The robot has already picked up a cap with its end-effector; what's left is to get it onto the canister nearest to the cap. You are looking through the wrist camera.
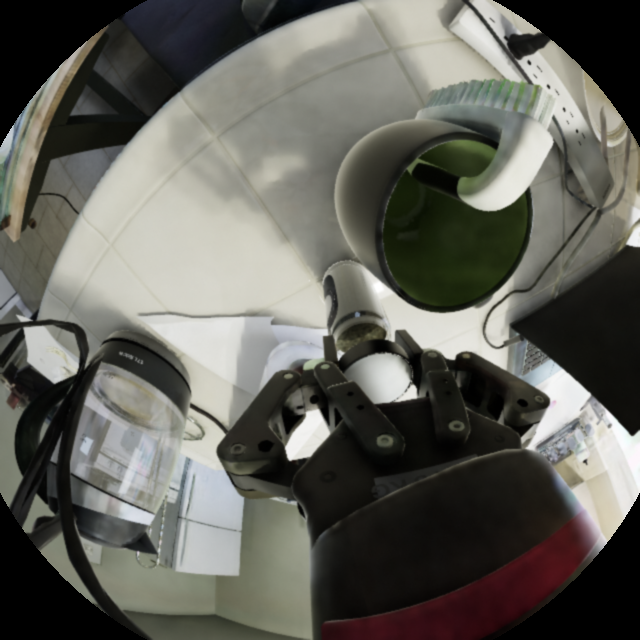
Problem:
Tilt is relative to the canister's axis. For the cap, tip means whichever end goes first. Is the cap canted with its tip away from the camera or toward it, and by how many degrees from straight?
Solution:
Tip away from the camera, 9°
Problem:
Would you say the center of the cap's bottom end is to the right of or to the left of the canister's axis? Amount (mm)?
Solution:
Right, 1.9 mm
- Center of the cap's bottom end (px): x=372, y=370
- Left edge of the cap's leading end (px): x=336, y=380
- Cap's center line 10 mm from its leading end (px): x=375, y=381
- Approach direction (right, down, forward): [-0.05, -0.62, 0.78]
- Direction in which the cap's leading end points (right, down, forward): [-0.04, -0.48, 0.87]
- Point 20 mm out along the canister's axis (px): x=366, y=360
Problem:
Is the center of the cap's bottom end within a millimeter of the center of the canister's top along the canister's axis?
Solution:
No
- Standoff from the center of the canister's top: 28.4 mm
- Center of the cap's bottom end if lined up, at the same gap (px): x=369, y=370
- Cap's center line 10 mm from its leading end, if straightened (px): x=375, y=383
